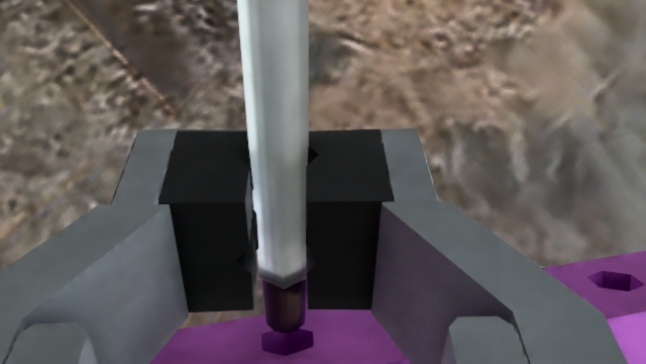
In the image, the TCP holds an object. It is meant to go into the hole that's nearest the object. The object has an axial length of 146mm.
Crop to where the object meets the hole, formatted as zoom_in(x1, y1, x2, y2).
zoom_in(130, 104, 390, 364)
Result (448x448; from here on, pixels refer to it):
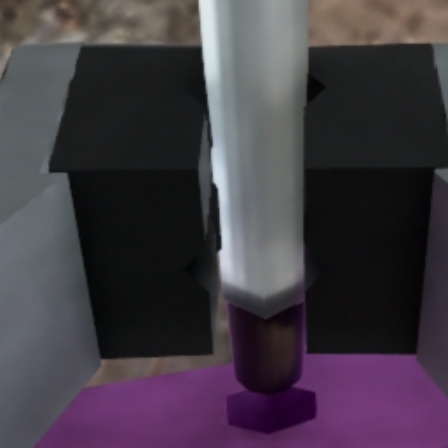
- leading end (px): (269, 371)
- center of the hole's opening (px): (269, 407)
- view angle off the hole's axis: 62.0°
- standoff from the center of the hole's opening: 3.6 mm
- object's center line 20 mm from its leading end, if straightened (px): (256, 168)
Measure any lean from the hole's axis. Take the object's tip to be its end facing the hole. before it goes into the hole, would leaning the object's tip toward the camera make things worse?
no
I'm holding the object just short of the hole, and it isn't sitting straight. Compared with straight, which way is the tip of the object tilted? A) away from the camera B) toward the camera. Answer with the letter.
A
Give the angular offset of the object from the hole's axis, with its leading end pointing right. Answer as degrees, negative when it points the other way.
-0.8
